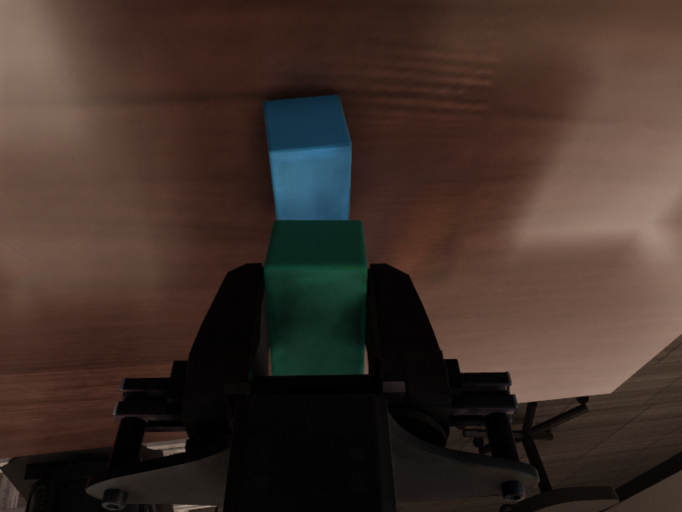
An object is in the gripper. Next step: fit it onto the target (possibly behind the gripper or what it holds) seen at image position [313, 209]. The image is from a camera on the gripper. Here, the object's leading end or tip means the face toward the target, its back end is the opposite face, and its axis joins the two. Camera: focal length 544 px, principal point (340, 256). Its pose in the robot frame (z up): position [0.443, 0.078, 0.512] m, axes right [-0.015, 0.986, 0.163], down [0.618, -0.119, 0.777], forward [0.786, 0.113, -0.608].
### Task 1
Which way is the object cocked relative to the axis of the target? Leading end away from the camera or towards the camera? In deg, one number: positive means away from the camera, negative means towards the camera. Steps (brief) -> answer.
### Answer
If it were straight, the object would be seen about 56° from end-on
It's seen about 35° from end-on
Its back end leans 56 - 35 = 21° towards the camera, so its leading end points away from the camera
Answer: 21

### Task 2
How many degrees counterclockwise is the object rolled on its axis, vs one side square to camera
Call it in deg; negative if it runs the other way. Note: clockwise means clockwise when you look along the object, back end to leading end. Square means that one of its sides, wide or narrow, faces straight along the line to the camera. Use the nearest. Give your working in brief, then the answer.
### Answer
Across its leading end, its midline runs from (277, 296) to (360, 296)
Square to the camera, that would run from (277, 294) to (360, 297)
So it's rolled about 3° counterclockwise
Answer: 3

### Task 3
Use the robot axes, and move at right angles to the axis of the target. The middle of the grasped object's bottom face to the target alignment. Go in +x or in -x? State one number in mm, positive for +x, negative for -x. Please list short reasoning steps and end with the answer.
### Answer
Move right ≈ 3.2 mm, along [-0.09, 1.00, 0.00]
Move away from the camera ≈ -6.8 mm, along [1.00, 0.09, 0.00]
x: 3.2 × -0.09 + -6.8 × 1.0 = -7.1 mm
Answer: -7.1

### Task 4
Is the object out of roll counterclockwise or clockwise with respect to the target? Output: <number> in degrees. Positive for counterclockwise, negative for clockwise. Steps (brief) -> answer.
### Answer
Across its leading end, its midline runs from (277, 296) to (360, 296)
Matched to the target, that would run from (278, 297) to (361, 295)
So it's rolled about 1° clockwise
Answer: -1

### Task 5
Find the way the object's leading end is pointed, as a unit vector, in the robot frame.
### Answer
[0.36, 0.15, -0.92]

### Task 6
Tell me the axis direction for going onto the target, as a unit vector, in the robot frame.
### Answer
[0.00, 0.00, -1.00]

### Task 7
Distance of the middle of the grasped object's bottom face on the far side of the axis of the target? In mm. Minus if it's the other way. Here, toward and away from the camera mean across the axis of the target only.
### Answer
6.8

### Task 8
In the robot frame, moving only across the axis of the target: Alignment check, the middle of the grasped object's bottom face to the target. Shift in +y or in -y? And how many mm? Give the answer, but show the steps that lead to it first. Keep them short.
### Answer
Move right ≈ 3.2 mm, along [-0.09, 1.00, 0.00]
Move away from the camera ≈ -6.8 mm, along [1.00, 0.09, 0.00]
y: 3.2 × 1.0 + -6.8 × 0.09 = 2.6 mm
Answer: +y, 2.6 mm

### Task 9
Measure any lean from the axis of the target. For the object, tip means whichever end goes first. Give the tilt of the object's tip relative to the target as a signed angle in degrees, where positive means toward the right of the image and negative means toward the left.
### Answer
+7°

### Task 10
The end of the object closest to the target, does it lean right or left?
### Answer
It leans right.
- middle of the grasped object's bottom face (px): (319, 296)
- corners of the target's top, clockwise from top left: (267, 151), (353, 143), (348, 254), (280, 262)
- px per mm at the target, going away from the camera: 1.8
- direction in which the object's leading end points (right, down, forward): [-0.01, -0.51, 0.86]
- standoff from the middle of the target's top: 34.8 mm
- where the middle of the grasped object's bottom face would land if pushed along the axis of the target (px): (307, 222)
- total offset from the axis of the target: 7.6 mm
